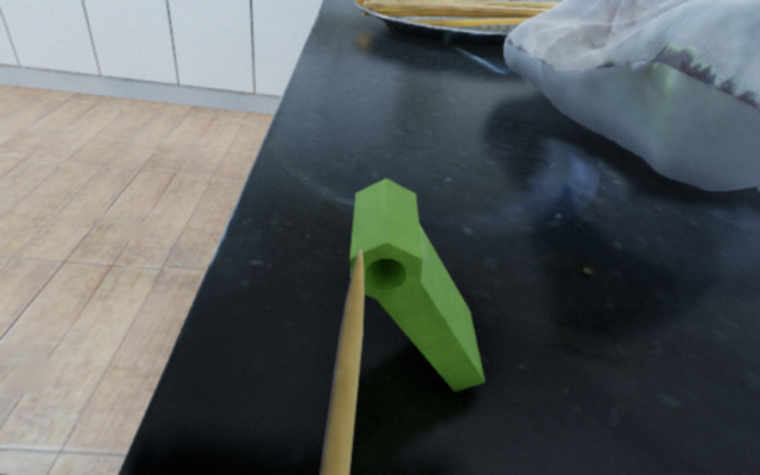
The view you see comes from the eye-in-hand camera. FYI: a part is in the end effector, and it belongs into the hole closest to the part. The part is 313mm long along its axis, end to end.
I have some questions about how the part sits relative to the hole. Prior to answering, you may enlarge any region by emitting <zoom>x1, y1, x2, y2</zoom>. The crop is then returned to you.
<zoom>270, 130, 460, 320</zoom>
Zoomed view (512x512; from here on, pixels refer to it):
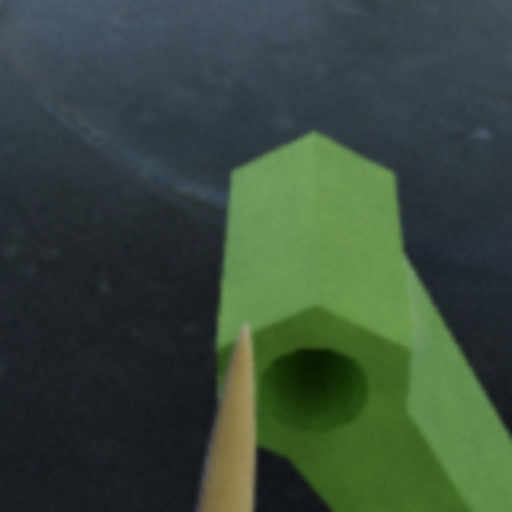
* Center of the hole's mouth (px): [314, 391]
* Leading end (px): [245, 326]
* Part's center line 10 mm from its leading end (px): [236, 417]
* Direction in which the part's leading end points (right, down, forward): [0.03, -0.65, 0.76]
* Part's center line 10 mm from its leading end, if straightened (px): [240, 411]
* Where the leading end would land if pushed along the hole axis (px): [246, 315]
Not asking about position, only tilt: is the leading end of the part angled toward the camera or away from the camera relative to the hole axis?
Toward
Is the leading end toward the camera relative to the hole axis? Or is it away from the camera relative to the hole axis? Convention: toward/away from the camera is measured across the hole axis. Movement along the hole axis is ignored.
Toward
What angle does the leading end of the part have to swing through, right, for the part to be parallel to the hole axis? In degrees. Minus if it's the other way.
-1
